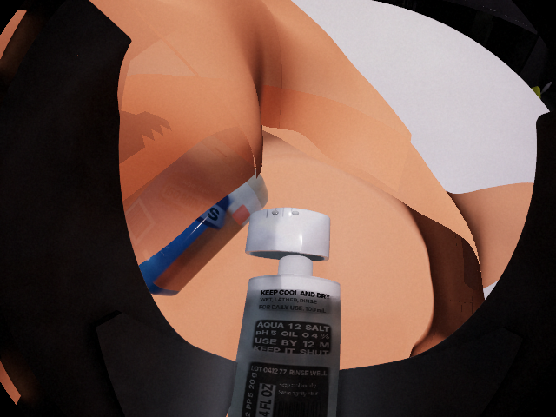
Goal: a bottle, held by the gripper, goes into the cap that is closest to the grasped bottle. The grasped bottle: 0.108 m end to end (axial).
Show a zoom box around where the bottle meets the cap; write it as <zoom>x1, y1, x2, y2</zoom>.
<zoom>240, 210, 410, 380</zoom>
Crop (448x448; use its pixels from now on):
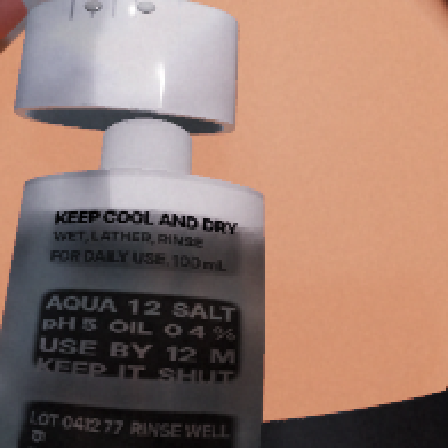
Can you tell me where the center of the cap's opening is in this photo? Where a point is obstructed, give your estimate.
x=122, y=121
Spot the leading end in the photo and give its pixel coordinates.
x=147, y=139
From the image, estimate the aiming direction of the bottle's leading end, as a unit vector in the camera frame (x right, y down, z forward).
[0.10, -0.77, 0.63]
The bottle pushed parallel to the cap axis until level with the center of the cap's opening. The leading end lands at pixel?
x=149, y=122
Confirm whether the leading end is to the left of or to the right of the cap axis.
right
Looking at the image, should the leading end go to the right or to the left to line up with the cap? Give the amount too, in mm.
5 mm left
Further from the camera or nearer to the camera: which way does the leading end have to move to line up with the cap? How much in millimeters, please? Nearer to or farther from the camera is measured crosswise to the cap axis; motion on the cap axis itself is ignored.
Hard to tell from this view: somewhere between 2 mm nearer and 9 mm further. I'd look again from closer, or from another side.
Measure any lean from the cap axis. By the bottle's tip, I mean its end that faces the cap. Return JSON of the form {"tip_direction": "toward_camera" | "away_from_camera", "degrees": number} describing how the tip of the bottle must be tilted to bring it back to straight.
{"tip_direction": "toward_camera", "degrees": 17}
